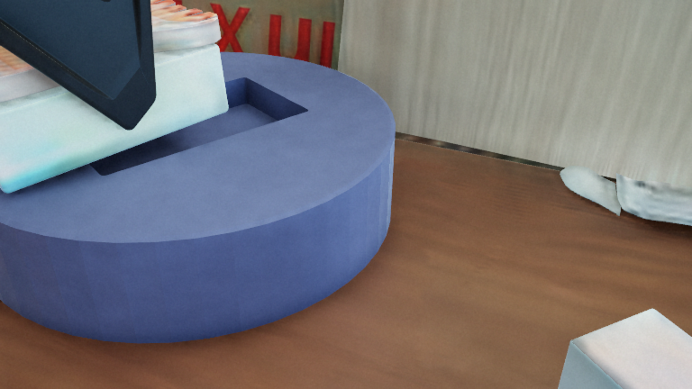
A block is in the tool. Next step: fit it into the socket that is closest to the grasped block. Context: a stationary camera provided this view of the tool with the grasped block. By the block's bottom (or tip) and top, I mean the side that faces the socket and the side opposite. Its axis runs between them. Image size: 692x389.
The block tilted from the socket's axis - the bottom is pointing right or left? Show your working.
Bottom at [102, 128]
10 mm back along its center line: [94, 98]
If it were straight, that would be at [96, 97]
The difference has a component of 2.3 px left
At about 3.64 px/mm, that's 2.3 / 3.64 = 0.6 mm
Its top leans asin(0.6 / 10) = 3° that way, so its bottom points right
=> Right
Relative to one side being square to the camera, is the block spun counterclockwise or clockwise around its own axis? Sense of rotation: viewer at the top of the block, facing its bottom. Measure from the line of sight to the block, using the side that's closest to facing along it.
Counterclockwise
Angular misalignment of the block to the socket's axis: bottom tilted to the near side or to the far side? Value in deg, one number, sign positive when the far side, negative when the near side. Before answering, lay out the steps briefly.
If it were straight, the block would be seen about 66° from end-on
It's seen about 65° from end-on
Its top leans 66 - 65 = 1° to the near side, so its bottom points to the far side
=> 1
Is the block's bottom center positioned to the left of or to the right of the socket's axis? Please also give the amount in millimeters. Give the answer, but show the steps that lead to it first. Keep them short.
Bottom at [102, 128], socket at [185, 118]
Gap along the axis ≈ 3.0 mm
Pushed straight in, it lands at [104, 137]
Its miss has a component of 82.2 px left
Scale that way ≈ 3.33 px/mm
Offset = 82.2 / 3.33 = 24.7 mm
=> 24.7 mm left
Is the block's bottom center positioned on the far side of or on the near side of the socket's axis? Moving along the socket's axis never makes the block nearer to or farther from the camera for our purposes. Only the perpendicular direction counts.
Near side
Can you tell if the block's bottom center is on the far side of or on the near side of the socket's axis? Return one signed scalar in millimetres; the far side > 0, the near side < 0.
-6.5
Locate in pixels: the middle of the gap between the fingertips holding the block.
[113, 91]
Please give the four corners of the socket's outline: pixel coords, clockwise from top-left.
[51, 127], [245, 76], [310, 110], [102, 176]
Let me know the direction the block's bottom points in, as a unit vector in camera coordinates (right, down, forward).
[0.04, 0.83, 0.56]
